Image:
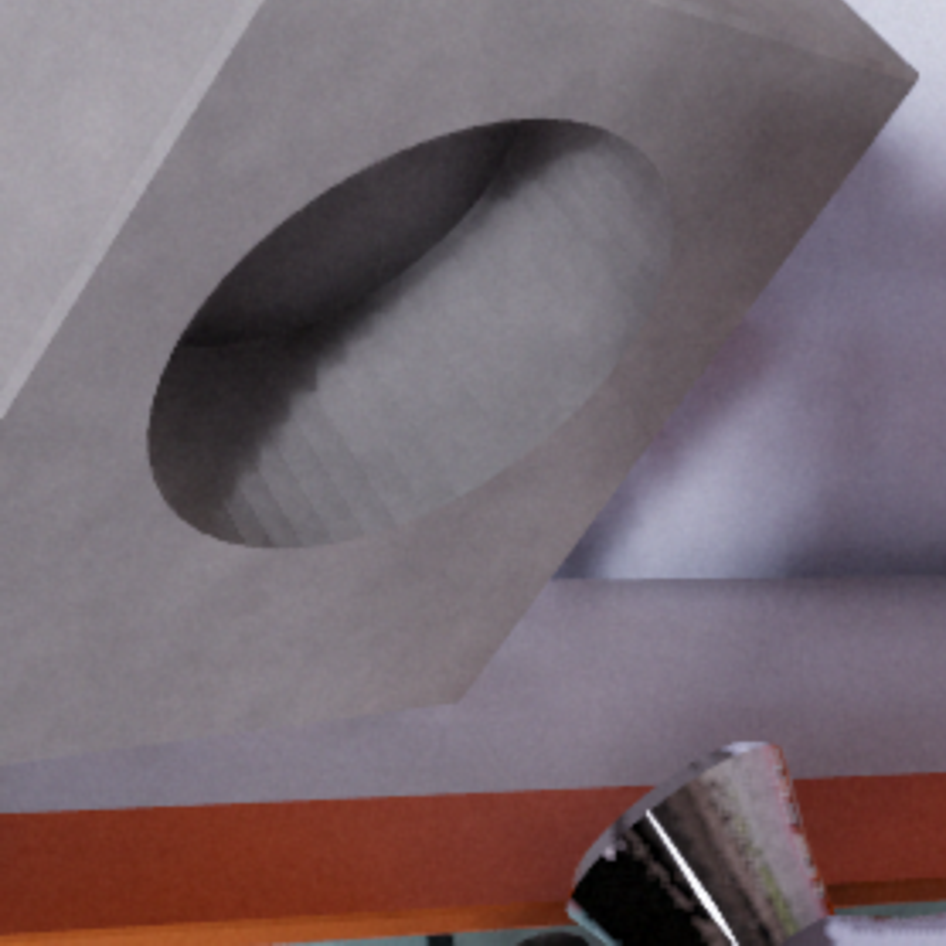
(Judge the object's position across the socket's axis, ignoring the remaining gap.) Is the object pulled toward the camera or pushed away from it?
pulled
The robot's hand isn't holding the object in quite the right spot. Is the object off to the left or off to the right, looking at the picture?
It's off to the left.
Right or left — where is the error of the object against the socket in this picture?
Left
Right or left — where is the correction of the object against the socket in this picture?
Right
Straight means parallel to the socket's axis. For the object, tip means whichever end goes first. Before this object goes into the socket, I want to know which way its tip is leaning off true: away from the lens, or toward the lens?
Toward the lens
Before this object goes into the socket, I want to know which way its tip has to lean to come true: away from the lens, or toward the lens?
Away from the lens
